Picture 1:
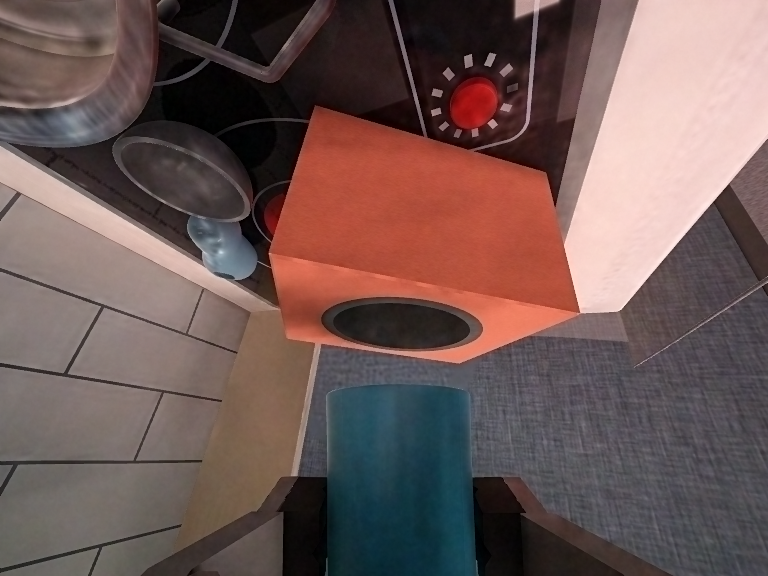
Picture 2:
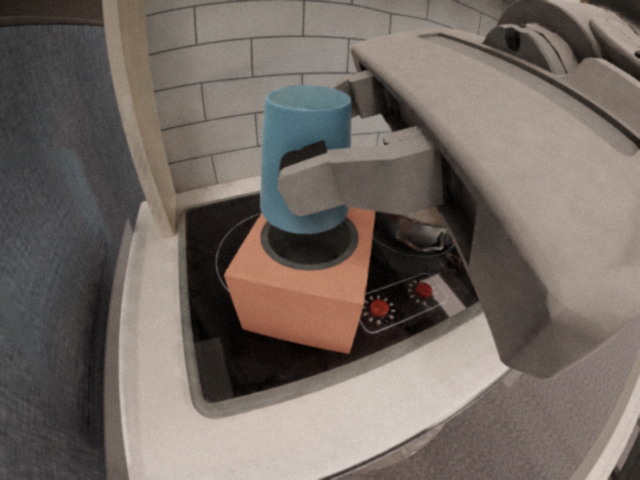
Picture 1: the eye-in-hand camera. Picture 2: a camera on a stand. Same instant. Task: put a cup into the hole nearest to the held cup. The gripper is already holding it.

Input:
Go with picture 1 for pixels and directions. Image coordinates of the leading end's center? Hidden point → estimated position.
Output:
[397, 395]
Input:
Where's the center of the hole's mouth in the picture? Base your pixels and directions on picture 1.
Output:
[400, 330]
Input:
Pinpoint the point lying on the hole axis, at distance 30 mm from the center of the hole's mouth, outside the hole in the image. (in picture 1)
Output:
[394, 433]
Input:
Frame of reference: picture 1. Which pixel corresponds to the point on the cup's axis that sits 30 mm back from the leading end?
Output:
[400, 520]
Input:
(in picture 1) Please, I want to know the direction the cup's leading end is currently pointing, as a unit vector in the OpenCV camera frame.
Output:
[0.00, -0.88, 0.47]
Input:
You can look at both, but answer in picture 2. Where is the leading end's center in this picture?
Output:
[304, 202]
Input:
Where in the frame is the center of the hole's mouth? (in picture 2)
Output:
[309, 233]
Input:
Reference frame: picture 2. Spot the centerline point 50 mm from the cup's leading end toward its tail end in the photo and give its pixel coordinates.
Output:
[308, 100]
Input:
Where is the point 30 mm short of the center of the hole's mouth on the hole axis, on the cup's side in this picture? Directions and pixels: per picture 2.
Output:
[310, 183]
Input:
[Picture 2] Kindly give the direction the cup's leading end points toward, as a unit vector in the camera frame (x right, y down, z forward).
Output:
[-0.06, 0.68, 0.73]
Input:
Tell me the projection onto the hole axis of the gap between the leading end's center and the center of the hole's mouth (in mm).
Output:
19.8 mm
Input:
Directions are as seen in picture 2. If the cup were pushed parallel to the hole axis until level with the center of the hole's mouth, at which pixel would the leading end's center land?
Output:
[304, 234]
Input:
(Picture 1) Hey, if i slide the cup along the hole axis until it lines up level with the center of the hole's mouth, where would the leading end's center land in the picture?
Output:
[401, 333]
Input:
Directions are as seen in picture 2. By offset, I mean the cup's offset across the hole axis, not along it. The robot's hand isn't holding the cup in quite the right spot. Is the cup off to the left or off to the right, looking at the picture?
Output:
It's off to the left.
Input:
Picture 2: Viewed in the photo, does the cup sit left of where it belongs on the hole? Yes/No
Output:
Yes
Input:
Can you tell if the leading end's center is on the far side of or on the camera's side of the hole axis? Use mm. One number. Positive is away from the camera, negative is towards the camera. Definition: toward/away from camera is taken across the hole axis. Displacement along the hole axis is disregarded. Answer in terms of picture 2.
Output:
-0.4
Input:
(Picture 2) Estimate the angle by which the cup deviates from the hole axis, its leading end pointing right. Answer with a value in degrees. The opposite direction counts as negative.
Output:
-1
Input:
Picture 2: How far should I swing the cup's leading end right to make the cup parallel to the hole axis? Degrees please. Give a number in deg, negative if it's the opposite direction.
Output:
1
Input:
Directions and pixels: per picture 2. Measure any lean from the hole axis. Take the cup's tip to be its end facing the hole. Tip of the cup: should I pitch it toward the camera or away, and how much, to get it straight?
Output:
Toward, 5°
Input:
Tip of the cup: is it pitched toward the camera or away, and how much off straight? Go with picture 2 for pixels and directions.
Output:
Away, 5°
